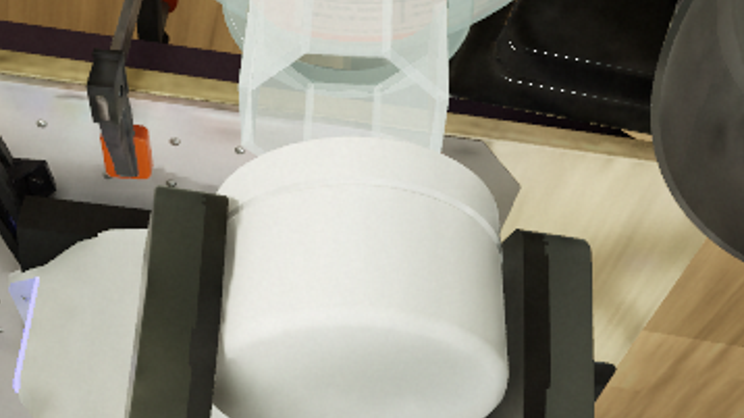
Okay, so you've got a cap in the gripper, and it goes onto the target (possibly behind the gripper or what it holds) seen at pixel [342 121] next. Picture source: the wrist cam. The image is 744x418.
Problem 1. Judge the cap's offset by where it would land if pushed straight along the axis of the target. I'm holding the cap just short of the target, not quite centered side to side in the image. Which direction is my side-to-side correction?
Leftward.
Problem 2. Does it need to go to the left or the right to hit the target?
left
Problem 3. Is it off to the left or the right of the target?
right
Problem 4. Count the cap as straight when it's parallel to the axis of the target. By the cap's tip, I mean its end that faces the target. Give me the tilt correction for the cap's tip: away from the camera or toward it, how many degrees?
Away from the camera, 4°
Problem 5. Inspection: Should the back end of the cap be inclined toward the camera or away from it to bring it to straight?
The back end should be inclined 4° toward the camera.
